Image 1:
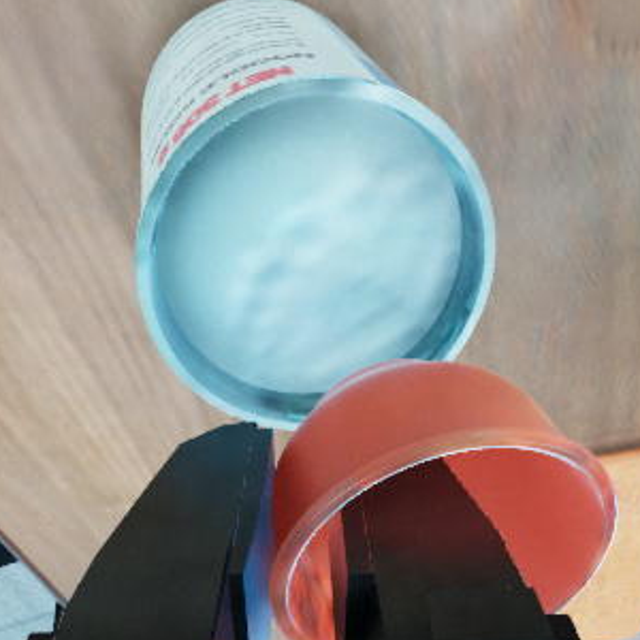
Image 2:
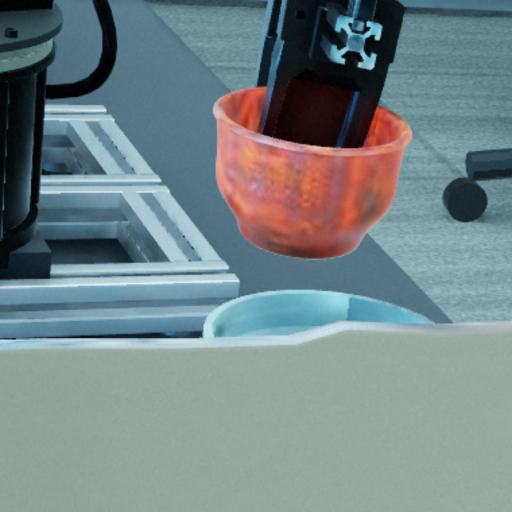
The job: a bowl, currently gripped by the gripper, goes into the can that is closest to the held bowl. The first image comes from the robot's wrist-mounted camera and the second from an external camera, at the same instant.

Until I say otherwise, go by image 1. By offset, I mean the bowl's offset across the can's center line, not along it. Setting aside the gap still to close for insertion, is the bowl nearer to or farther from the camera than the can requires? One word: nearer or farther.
farther
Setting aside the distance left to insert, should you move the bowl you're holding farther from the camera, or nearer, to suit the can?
Nearer
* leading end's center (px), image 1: (387, 430)
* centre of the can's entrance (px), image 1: (325, 288)
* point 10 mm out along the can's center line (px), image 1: (336, 315)
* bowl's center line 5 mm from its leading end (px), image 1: (395, 449)
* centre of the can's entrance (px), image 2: (332, 337)
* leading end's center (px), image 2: (298, 241)
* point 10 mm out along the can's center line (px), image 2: (337, 301)
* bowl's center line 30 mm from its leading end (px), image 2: (313, 124)
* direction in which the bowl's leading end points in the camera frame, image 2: [-0.18, 0.91, 0.38]
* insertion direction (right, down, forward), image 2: [-0.17, 0.91, 0.38]
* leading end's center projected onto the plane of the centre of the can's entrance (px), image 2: (287, 343)
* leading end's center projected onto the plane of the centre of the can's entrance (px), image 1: (352, 344)
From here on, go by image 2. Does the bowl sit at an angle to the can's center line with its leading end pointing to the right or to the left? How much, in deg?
0°
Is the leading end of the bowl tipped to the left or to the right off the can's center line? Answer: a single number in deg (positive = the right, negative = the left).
0
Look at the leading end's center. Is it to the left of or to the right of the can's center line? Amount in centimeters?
left, 1.10 cm
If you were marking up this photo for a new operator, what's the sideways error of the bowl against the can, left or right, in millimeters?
Left, 11.0 mm
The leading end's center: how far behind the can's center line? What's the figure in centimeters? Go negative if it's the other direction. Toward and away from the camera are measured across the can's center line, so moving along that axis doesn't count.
-0.68
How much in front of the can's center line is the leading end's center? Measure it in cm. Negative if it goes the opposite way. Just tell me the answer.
0.68
